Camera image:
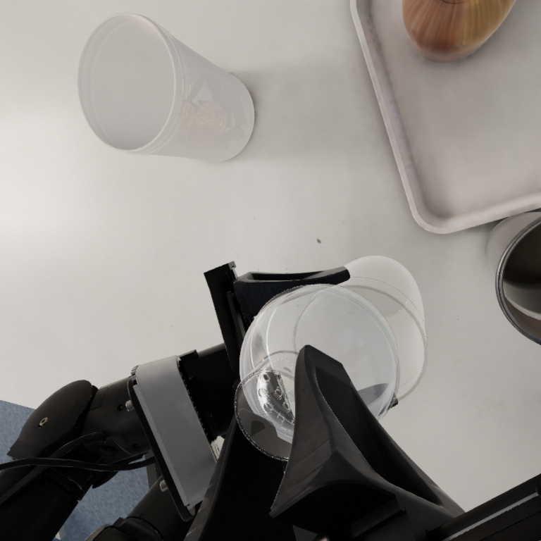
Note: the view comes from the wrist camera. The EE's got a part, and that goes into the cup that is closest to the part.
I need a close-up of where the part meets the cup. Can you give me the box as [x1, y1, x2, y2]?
[230, 220, 490, 480]
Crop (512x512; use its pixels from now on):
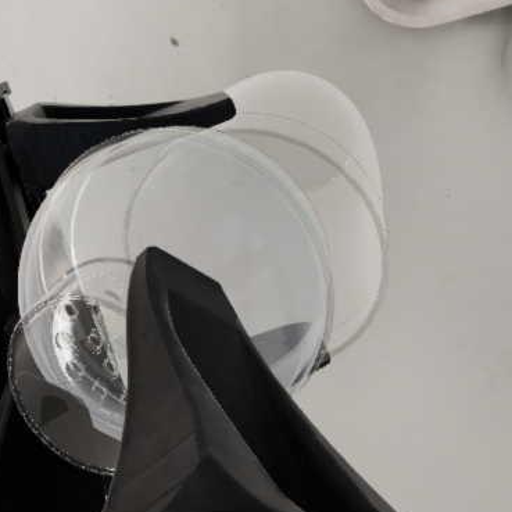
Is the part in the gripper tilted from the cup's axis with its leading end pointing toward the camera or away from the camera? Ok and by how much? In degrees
3 degrees away
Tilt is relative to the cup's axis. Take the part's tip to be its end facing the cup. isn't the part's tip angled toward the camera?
no
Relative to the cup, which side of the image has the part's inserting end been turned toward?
Right
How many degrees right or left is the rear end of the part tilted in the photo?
4° left.
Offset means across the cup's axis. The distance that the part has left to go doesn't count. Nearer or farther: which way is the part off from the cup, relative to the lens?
Nearer
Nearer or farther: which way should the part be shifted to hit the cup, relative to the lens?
Farther
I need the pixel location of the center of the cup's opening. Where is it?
[246, 253]
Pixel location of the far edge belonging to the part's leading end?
[144, 362]
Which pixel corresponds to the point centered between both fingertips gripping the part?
[106, 337]
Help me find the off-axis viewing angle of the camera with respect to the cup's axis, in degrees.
26
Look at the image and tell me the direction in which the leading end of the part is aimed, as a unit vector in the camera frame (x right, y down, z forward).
[0.42, -0.15, 0.90]
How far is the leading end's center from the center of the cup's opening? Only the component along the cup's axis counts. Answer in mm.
23 mm
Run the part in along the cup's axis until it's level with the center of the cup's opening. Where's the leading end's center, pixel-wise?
[204, 227]
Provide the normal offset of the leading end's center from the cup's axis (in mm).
16
